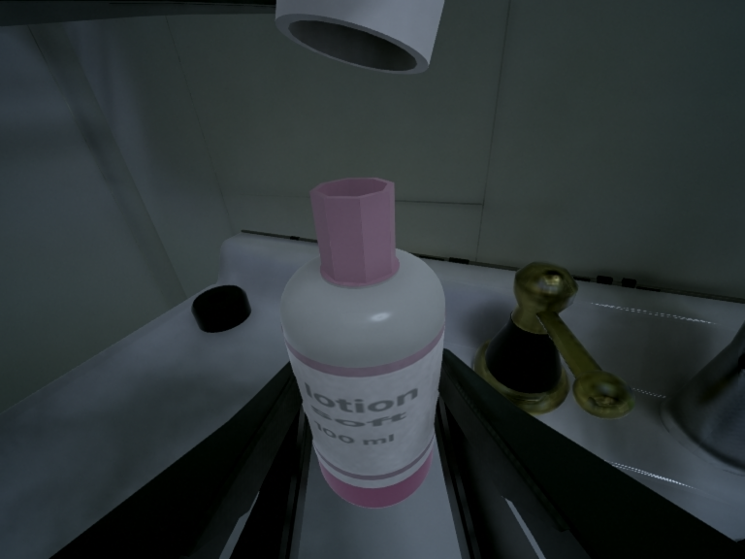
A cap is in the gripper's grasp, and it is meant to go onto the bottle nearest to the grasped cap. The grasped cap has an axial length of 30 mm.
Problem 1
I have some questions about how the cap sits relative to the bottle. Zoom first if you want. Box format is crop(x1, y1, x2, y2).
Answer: crop(130, 0, 510, 380)
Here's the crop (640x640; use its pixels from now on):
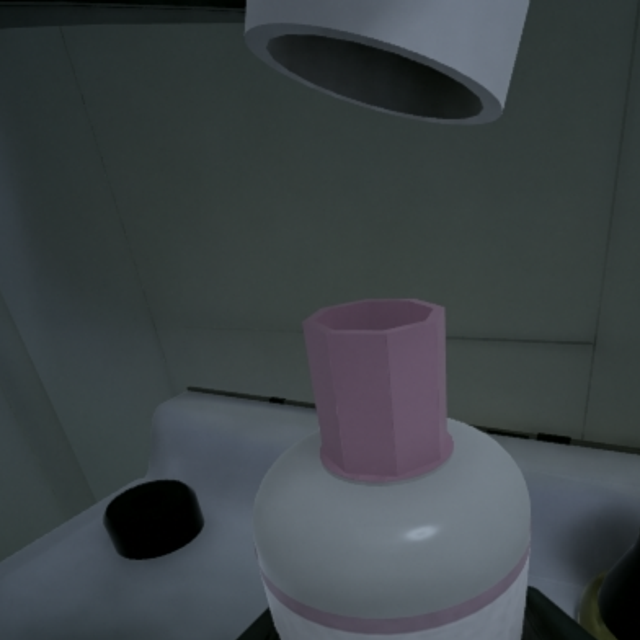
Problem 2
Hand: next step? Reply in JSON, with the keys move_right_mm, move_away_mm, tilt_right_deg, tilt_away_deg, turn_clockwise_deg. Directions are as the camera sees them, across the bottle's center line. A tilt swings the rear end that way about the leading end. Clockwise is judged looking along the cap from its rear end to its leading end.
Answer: {"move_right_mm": -2.6, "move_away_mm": 8.4, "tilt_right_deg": -16, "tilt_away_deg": -5, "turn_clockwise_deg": 0}
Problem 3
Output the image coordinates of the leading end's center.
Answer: (378, 83)
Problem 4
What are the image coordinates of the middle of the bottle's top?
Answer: (373, 314)
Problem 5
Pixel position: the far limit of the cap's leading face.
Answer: (375, 110)
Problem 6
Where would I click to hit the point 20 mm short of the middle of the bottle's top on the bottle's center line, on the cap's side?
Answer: (356, 128)
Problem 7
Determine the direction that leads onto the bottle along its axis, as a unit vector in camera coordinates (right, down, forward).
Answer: [0.06, 0.86, 0.51]
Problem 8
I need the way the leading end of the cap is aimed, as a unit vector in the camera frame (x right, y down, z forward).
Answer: [-0.21, 0.89, 0.41]
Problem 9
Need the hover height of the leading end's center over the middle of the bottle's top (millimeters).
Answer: 23 mm
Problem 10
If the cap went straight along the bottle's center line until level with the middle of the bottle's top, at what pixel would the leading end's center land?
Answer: (396, 330)
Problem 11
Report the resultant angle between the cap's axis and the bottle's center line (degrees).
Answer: 17°
